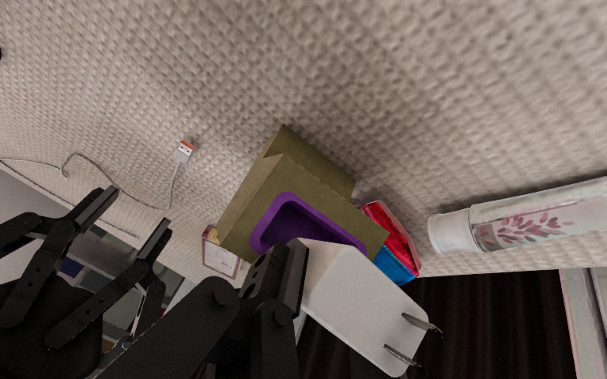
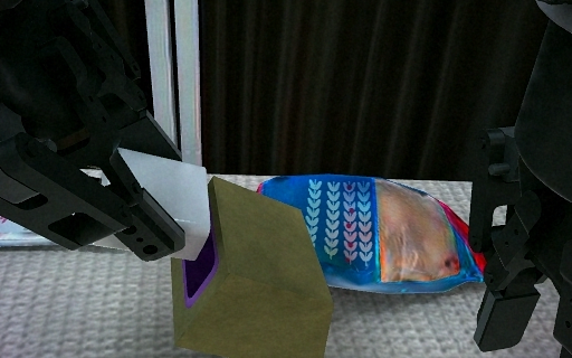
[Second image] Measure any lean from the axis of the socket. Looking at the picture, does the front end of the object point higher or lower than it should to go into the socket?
higher
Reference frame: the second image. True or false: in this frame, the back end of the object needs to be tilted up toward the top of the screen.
True
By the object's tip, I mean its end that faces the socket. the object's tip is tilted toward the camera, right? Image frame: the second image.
yes
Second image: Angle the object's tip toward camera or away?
away
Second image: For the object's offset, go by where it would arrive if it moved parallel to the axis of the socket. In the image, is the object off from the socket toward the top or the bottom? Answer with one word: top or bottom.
top
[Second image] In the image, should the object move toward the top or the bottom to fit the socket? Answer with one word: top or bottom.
bottom
